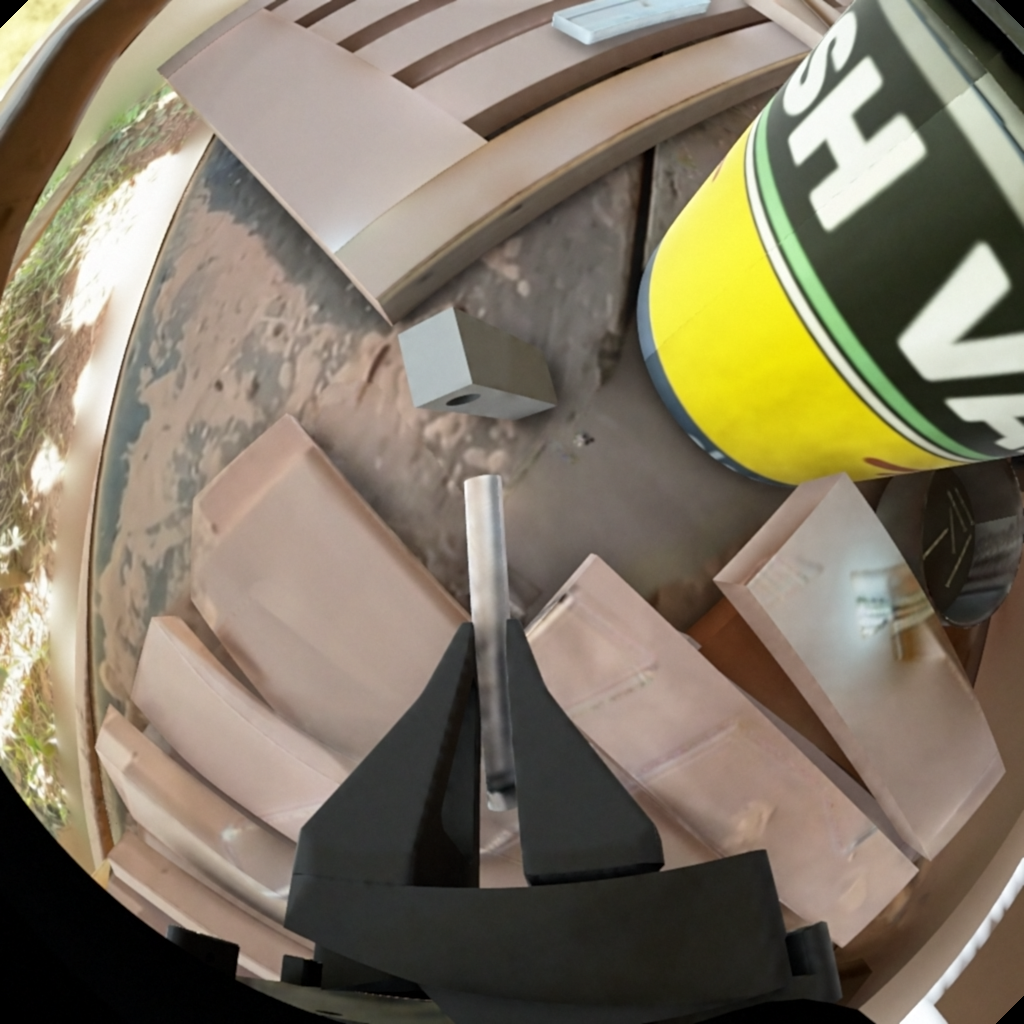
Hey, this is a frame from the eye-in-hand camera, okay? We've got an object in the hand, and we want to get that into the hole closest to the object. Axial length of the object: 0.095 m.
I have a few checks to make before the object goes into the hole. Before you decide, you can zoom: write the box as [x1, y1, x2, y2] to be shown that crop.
[310, 270, 670, 630]
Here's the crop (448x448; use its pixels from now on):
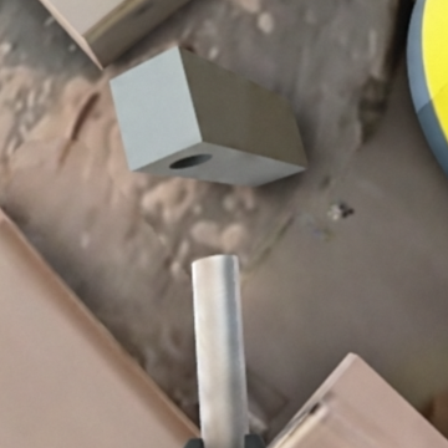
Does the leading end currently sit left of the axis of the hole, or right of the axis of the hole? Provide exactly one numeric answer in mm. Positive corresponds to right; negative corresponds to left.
-0.1
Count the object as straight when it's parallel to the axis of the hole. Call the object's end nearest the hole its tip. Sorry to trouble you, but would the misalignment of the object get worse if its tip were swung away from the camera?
Yes
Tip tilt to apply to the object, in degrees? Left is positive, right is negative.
+10°
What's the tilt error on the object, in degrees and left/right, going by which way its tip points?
10° right
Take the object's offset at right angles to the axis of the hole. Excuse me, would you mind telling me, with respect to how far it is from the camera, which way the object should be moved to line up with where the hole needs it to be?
Farther from the camera
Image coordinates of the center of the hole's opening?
(190, 161)
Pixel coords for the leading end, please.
(215, 258)
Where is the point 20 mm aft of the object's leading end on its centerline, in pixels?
(220, 344)
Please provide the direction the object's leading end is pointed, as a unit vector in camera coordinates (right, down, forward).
[-0.07, -0.98, 0.20]
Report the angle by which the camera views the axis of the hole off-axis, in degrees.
76°
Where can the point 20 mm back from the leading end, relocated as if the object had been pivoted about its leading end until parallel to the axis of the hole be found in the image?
(237, 342)
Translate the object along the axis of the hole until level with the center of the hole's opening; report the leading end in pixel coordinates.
(185, 143)
